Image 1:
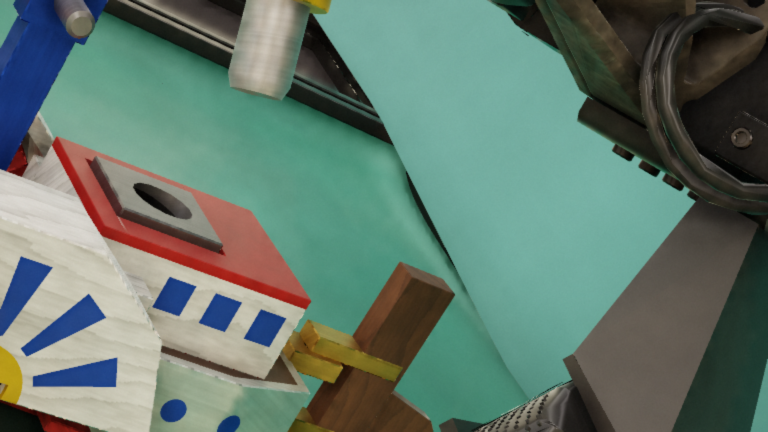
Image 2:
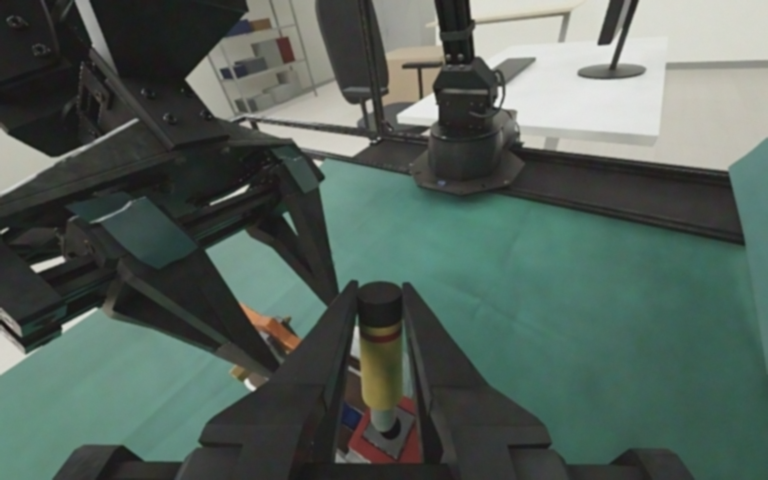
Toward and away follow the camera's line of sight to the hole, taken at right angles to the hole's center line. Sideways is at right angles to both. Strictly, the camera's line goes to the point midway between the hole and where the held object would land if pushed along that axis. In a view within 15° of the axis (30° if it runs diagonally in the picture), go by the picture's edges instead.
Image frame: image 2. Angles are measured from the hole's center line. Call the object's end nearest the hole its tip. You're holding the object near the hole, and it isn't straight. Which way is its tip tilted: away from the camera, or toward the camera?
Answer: toward
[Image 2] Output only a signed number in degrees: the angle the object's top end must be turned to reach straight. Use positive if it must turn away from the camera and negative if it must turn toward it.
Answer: -18
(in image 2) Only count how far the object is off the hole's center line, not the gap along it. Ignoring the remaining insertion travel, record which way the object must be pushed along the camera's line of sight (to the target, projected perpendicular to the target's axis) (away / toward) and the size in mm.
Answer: Away, 6.5 mm
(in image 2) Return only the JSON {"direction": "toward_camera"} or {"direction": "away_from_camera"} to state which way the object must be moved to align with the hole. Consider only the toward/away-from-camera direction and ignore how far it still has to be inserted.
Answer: {"direction": "away_from_camera"}
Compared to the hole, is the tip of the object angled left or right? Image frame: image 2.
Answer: Left.
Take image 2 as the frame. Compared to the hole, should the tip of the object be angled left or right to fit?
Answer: Right.
